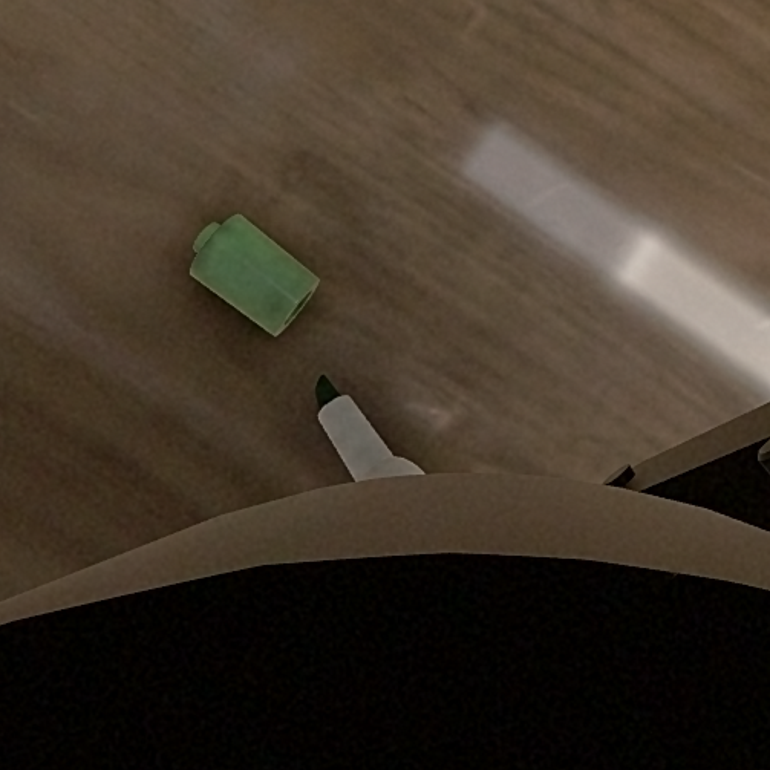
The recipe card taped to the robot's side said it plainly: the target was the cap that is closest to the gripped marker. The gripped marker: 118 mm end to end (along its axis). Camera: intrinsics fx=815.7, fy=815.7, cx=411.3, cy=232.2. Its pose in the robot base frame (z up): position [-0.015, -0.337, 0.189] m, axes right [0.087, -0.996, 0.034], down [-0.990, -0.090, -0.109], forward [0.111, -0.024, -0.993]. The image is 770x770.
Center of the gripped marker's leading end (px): [318, 378]
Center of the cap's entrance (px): [297, 308]
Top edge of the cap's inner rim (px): [311, 290]
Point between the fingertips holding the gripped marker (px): [482, 633]
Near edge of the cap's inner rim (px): [296, 306]
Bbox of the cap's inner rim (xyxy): [284, 290, 311, 325]
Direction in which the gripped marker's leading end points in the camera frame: [-0.57, -0.73, 0.37]
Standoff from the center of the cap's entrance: 13 mm
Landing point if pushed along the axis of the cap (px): [271, 341]

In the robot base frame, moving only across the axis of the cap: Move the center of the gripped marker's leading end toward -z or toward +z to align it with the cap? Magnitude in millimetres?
Hard to tell from this view: probably between 10 mm -z and 3 mm +z. A closer look or another angle would help.

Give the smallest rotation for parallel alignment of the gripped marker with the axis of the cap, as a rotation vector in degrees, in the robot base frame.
[15, -10, 16]

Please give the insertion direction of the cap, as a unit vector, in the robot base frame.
[0.54, 0.84, -0.01]

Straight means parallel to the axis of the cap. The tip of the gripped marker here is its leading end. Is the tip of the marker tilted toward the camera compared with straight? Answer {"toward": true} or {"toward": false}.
{"toward": false}

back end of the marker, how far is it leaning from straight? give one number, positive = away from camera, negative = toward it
-17°

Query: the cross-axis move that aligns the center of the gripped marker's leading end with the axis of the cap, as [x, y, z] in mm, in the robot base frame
[7.7, -4.9, -0.7]

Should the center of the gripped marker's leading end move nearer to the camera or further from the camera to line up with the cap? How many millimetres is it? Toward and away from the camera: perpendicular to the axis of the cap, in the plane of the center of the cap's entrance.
Unclear from this view: somewhere between 6 mm nearer and 8 mm further. A closer look or another angle would help.

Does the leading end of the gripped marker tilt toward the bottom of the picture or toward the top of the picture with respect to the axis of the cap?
Up
